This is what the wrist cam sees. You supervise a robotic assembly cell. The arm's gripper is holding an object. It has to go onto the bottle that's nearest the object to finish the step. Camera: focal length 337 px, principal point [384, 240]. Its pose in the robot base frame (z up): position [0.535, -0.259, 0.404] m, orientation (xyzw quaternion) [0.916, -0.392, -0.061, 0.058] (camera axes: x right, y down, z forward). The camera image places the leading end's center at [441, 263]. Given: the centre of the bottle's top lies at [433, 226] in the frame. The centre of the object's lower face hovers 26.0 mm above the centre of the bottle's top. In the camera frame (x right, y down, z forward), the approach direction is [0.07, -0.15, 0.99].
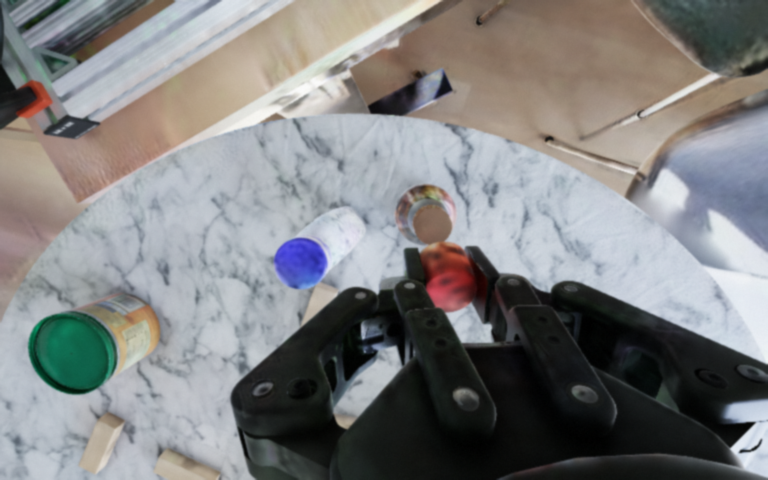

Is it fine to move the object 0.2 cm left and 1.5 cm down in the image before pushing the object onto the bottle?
No. That move goes the wrong way. Tilt the object's back end 6 degrees left and 24 degrees up in the image, pivoting on its leading end. Shift the object 0.2 cm left and 1.5 cm up in the image. Then slide it straight on.
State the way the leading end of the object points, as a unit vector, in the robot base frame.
[0.23, 0.36, -0.91]
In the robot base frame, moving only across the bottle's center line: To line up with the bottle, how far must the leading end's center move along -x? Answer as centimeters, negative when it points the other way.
-0.9
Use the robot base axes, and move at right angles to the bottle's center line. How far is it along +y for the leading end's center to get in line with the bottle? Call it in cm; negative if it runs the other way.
1.2
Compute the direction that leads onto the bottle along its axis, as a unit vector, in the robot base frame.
[0.00, 0.00, -1.00]
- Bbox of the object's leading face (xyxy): [415, 241, 467, 283]
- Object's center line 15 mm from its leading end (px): [447, 283]
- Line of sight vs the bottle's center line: 8 degrees
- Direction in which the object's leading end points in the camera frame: [-0.04, -0.55, 0.84]
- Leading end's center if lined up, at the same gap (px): [437, 232]
